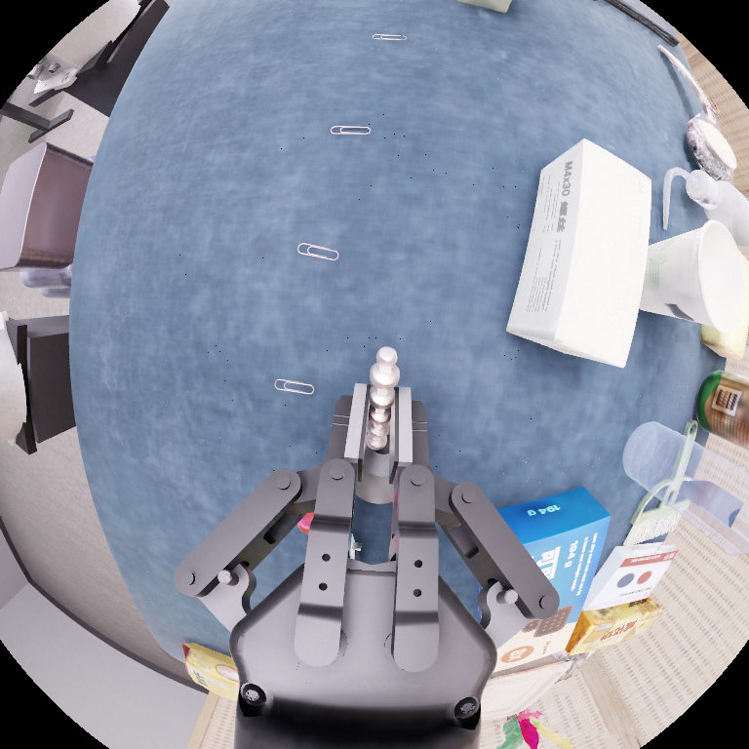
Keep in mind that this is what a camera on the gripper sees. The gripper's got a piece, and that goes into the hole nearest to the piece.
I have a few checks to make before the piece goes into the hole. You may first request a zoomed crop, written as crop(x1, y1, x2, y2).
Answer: crop(320, 380, 420, 480)
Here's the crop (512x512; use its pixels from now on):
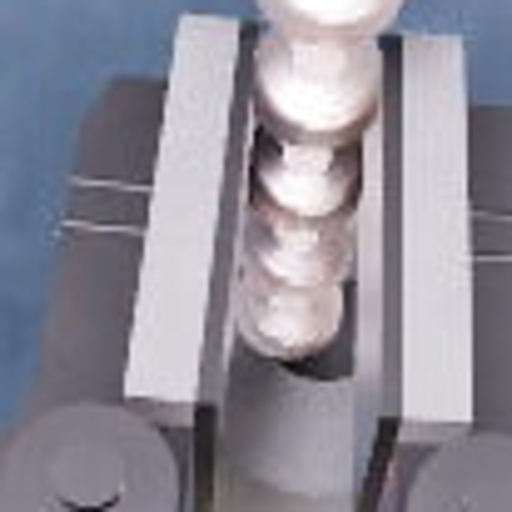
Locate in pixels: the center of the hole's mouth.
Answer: [323, 326]
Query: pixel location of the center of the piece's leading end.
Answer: [287, 312]
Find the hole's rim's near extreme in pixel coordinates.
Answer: [318, 380]
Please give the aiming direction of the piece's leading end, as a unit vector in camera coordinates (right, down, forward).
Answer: [-0.04, 0.57, 0.82]
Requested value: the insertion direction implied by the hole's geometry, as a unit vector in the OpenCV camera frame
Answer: [-0.05, 0.72, 0.69]
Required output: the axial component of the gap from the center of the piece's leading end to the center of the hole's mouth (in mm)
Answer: 4.2 mm
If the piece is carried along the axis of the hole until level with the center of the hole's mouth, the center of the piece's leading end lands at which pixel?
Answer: [285, 334]
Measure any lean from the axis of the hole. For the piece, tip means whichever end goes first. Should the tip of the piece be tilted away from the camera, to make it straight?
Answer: No
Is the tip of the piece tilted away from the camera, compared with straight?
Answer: Yes
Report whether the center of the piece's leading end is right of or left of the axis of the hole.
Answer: Left
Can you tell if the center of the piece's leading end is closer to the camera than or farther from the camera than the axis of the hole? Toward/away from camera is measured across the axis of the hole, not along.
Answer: Closer
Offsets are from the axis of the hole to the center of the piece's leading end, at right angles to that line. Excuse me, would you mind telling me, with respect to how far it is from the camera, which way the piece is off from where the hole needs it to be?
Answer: Too near the camera
